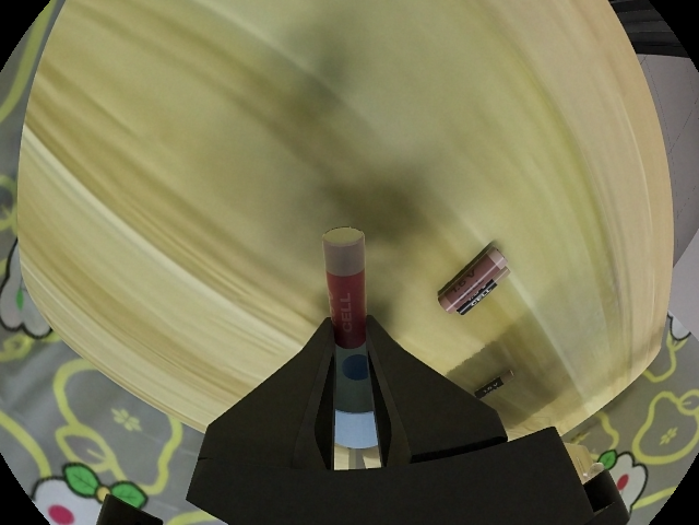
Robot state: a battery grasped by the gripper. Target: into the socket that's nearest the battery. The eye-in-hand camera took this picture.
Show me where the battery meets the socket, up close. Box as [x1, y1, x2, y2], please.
[250, 220, 450, 420]
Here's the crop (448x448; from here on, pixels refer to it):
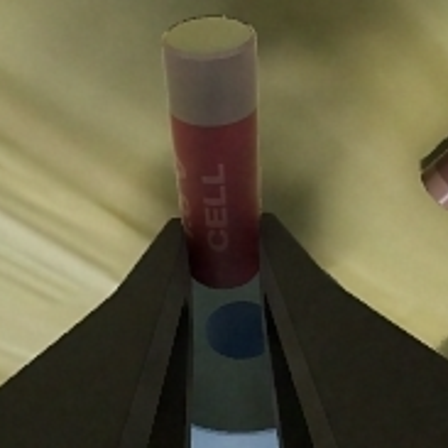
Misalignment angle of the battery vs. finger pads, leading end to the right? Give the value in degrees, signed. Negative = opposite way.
0
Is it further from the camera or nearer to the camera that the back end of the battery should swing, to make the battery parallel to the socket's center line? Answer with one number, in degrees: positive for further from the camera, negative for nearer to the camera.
0
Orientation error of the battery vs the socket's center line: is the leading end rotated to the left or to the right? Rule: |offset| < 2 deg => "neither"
neither
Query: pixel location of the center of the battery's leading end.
(224, 267)
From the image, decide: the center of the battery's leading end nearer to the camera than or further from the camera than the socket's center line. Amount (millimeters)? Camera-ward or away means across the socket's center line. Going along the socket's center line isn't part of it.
2.9 mm nearer
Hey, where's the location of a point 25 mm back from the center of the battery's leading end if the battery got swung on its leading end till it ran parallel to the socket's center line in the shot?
(218, 167)
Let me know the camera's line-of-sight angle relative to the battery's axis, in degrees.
43
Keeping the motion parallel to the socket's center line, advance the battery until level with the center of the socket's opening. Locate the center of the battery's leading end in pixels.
(229, 340)
